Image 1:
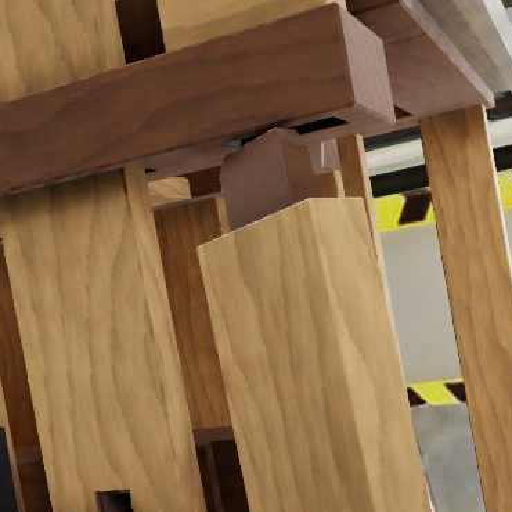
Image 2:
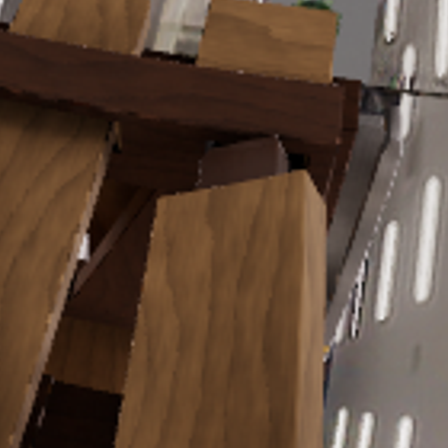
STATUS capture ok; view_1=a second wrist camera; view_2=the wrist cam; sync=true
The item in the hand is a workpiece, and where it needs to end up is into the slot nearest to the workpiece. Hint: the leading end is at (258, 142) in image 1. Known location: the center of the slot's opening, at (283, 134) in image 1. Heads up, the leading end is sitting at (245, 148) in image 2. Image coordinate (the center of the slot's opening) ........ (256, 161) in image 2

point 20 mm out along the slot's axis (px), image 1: (311, 289)
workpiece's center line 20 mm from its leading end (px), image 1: (291, 301)
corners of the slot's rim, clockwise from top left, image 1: (223, 144), (330, 118), (344, 123), (242, 148)
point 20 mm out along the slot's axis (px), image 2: (237, 273)
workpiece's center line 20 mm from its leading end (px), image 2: (236, 257)
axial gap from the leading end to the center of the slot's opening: 1.0 mm
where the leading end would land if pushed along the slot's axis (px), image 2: (246, 142)
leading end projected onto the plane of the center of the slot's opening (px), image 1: (256, 133)
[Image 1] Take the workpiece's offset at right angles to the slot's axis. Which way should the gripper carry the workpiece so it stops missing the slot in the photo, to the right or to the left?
It should carry it to the right.
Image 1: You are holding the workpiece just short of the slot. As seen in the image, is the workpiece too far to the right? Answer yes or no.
No
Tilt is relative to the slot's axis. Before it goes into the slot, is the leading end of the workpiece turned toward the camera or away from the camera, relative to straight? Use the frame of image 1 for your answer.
away
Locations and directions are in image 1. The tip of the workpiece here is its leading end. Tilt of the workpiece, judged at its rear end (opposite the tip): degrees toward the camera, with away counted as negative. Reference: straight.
6.4°
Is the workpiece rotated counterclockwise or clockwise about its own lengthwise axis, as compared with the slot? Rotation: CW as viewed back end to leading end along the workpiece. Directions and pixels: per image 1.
counterclockwise
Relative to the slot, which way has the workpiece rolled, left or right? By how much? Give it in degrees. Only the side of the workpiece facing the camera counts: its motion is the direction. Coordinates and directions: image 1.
26.4° left
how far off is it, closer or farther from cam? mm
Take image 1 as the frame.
closer, 3.4 mm
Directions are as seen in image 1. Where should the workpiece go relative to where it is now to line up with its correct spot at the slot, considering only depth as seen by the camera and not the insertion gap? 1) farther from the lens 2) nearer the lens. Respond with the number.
1
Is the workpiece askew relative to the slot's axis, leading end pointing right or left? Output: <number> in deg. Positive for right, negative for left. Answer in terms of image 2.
-4.0
